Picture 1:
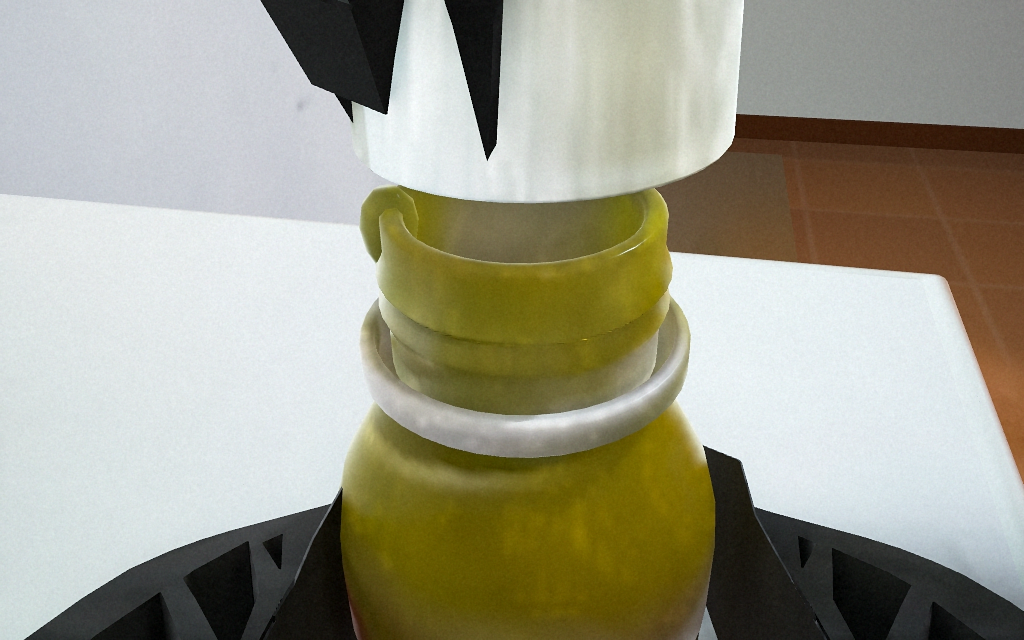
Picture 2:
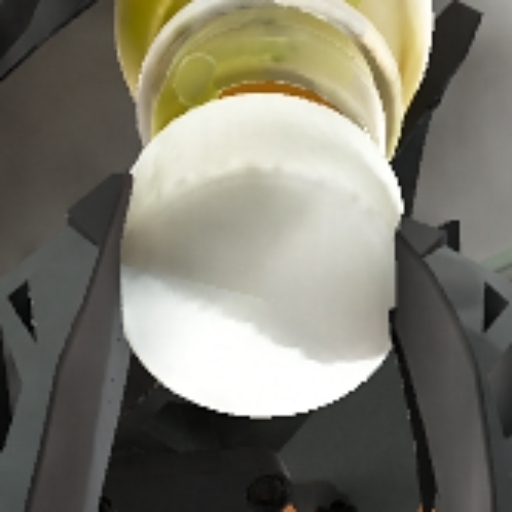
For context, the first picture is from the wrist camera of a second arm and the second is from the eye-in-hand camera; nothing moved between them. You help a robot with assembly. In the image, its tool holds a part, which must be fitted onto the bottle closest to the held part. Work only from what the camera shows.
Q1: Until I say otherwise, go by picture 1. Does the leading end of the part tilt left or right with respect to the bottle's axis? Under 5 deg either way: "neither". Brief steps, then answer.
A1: Leading end at (541, 132)
10 mm back along its center line: (539, 8)
If it were straight, that would be at (542, 9)
The difference has a component of 3.3 px left
At about 12.81 px/mm, that's 3.3 / 12.81 = 0.3 mm
Its tail end leans asin(0.3 / 10) = 2° that way, so its leading end points right
Answer: neither
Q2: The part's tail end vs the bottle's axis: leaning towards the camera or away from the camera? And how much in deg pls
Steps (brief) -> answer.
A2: Leading end at (541, 132)
10 mm back along its center line: (539, 8)
If it were straight, that would be at (542, 9)
The difference has a component of 1.6 px away from the camera
At about 3.24 px/mm, that's 1.6 / 3.24 = 0.5 mm
Its tail end leans asin(0.5 / 10) = 3° that way, so its leading end points towards the camera
Answer: 3 deg away
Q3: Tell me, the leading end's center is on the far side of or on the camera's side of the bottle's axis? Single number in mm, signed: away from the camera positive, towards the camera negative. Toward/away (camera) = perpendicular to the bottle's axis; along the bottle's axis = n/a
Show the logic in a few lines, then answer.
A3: Picture 1: leading end at (541, 132), bottle at (513, 198)
Picture 2: leading end at (262, 220), bottle at (260, 165)
Let g be the gap along the axis, d the offset away from picture 1's camera, and s the offset to the right in picture 1
s ≈ 2.5 mm
In picture 1 it looks 5.4 mm out along the axis: 0.91 g + 0.42 d - 0.01 s = 5.4
In picture 2 it looks 6.1 mm out along the axis: 0.5 g - 0.61 d + 0.62 s = 6.1
Solving: g = 6.8 mm, d = -1.9 mm
Answer: -1.9
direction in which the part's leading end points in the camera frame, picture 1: [0.04, 0.87, 0.50]
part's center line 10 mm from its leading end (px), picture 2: (261, 266)
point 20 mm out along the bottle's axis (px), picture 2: (255, 262)
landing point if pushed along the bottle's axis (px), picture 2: (263, 189)
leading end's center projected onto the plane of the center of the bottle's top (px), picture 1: (541, 206)
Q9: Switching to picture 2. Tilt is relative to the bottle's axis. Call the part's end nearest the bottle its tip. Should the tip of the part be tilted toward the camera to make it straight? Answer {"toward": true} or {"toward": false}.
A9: {"toward": true}
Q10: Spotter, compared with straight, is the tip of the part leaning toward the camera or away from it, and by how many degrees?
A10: Away from the camera, 3°
